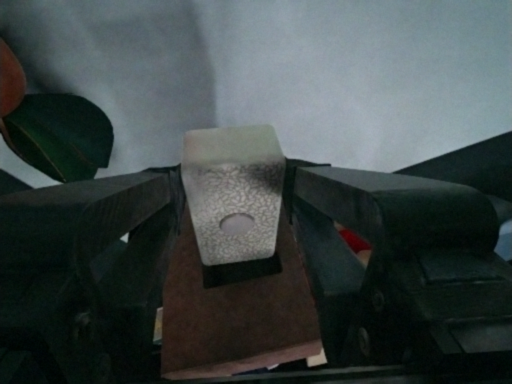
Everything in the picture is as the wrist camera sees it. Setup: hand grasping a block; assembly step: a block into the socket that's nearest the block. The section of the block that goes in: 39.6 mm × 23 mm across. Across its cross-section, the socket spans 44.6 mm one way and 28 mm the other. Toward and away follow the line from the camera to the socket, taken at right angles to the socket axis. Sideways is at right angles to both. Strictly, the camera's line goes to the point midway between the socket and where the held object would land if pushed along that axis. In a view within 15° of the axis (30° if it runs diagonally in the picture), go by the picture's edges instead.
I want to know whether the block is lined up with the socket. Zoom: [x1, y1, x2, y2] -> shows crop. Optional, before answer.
[130, 130, 340, 340]
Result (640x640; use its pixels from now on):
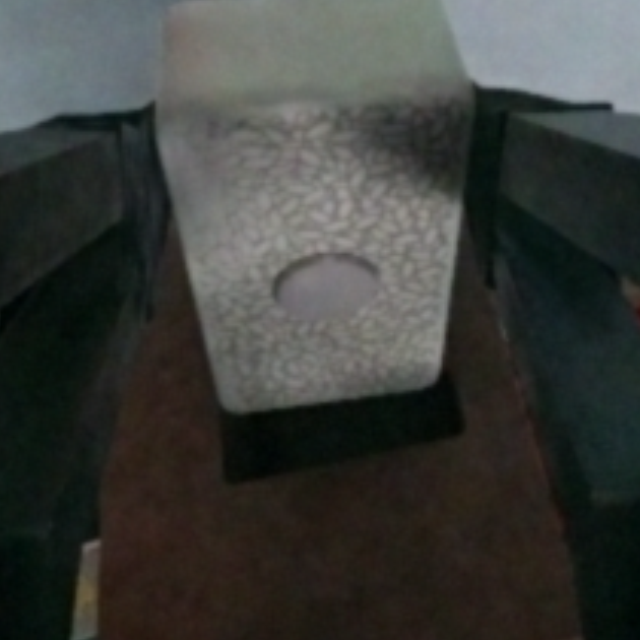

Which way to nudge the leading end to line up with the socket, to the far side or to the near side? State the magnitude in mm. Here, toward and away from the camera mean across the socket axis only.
Near side, 5.5 mm

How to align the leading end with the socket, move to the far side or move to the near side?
Near side

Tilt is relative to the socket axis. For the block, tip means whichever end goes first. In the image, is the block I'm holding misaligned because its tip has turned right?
No

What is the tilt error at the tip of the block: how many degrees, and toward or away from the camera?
2° toward the camera

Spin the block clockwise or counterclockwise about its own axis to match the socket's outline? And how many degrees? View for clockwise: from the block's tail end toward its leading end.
Counterclockwise, 1°

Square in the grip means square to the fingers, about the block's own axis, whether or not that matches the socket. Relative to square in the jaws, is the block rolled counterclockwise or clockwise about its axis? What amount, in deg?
Counterclockwise, 5°

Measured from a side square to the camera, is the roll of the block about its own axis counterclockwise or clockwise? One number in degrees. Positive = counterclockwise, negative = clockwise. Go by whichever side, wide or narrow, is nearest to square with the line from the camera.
1

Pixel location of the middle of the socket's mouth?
(335, 388)

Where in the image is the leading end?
(325, 348)

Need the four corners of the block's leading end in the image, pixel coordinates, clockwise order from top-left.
(225, 309), (412, 287), (434, 390), (227, 417)

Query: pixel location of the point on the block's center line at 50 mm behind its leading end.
(308, 164)

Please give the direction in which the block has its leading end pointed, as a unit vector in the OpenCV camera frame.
[0.00, 0.67, 0.74]

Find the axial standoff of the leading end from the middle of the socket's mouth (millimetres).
5.6 mm

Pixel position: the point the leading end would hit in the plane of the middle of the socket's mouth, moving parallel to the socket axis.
(330, 361)

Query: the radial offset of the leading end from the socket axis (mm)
5.6 mm
